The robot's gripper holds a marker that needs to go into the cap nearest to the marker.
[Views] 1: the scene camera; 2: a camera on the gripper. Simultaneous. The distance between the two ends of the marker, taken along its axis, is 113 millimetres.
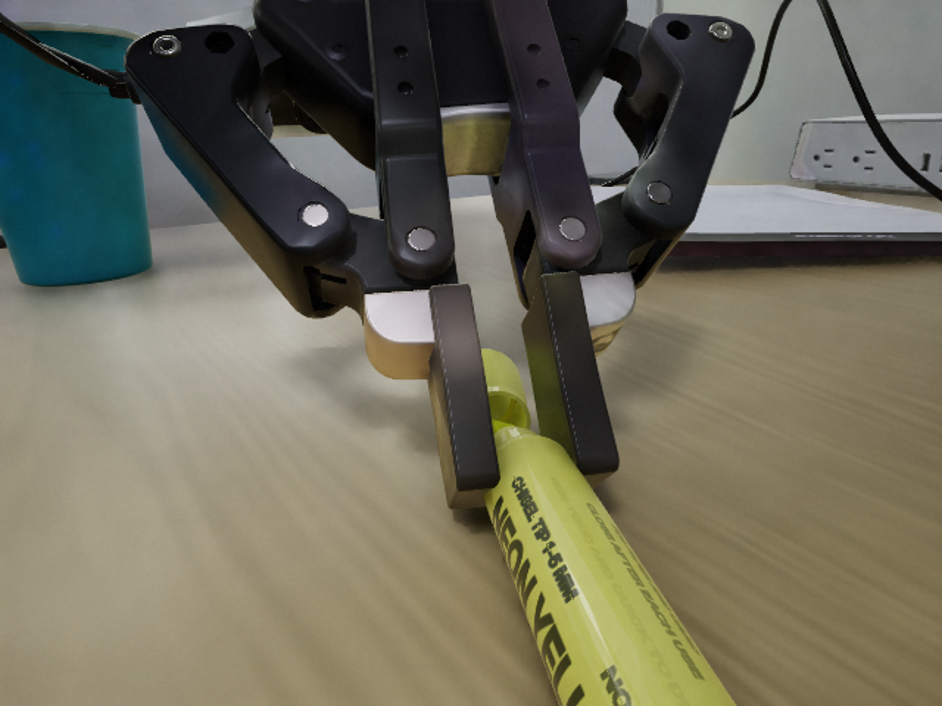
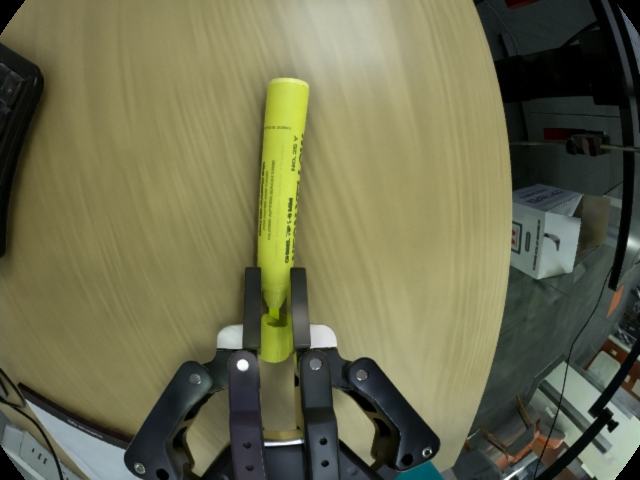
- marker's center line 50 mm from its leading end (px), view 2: (279, 223)
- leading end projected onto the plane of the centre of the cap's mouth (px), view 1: (495, 423)
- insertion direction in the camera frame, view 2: [-0.15, 0.95, 0.27]
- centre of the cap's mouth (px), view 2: (275, 319)

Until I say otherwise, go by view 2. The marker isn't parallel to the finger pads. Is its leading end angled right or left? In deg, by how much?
0°
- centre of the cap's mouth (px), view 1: (495, 424)
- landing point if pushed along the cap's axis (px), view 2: (275, 319)

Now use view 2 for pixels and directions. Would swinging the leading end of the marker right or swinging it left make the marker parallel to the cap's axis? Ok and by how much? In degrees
left, 4°

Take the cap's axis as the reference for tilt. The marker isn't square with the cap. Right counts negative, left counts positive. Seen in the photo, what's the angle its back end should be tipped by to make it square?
-4°
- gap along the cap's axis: 1 mm

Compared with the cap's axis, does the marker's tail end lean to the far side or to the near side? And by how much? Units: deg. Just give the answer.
0°
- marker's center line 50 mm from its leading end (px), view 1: (570, 576)
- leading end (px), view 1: (496, 425)
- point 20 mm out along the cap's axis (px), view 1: (511, 469)
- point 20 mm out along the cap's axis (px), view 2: (278, 285)
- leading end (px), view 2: (275, 318)

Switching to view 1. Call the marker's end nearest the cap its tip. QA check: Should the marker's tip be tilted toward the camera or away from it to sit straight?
The tip should be tilted 2° away from the camera.
